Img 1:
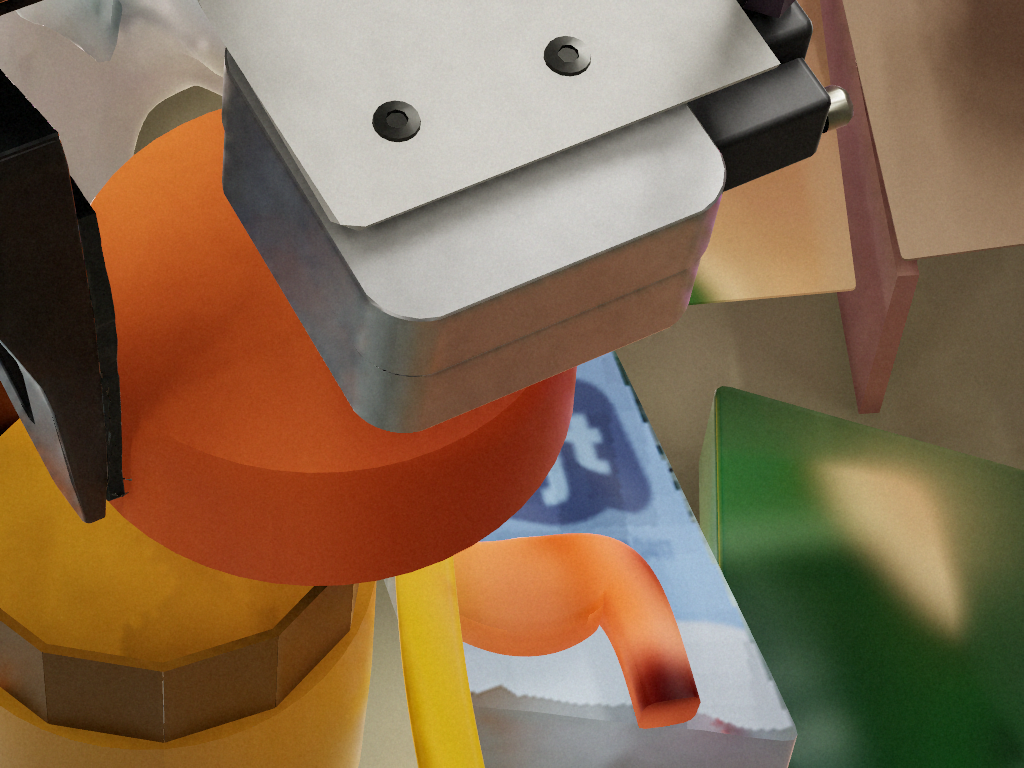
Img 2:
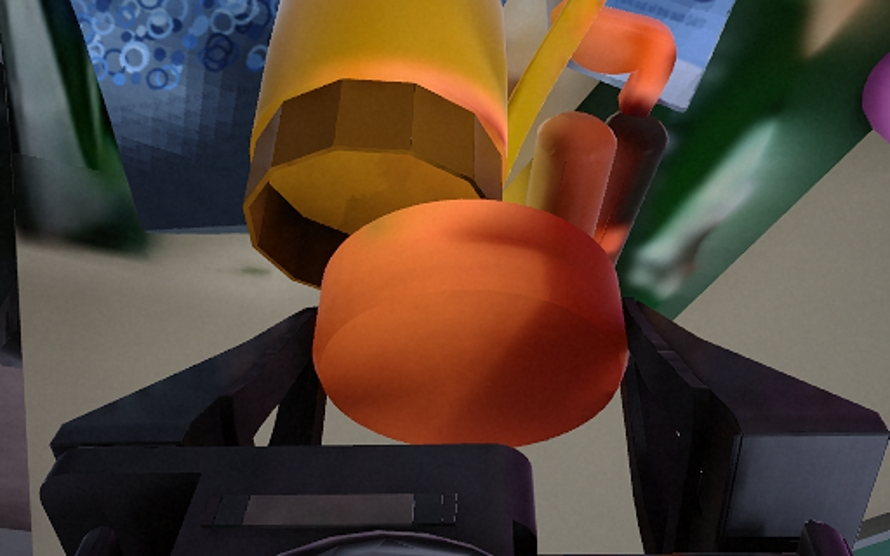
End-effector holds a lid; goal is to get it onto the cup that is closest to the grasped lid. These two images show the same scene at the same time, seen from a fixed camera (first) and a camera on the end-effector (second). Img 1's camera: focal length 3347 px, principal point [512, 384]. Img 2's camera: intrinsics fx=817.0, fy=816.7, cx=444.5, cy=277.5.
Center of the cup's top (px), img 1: [148, 473]
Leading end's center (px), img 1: [319, 382]
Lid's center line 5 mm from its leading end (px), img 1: [319, 360]
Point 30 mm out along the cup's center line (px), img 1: [144, 353]
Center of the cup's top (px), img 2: [373, 234]
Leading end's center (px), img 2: [469, 298]
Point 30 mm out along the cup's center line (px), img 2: [363, 341]
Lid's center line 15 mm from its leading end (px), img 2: [469, 350]
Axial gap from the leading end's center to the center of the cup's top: 15.2 mm
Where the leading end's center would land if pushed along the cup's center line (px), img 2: [470, 247]
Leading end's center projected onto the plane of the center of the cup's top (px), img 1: [316, 442]
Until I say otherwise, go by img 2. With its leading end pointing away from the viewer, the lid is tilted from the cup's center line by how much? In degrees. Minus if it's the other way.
5
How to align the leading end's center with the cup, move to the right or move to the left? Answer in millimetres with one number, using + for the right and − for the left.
-24.1
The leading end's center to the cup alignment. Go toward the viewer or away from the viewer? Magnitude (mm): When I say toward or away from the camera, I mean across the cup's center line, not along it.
3.1 mm toward
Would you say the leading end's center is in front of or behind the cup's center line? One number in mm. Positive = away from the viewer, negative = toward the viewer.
3.1
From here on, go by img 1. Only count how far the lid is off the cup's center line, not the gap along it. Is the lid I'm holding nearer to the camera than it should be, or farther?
It's farther than it should be.
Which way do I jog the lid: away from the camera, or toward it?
toward
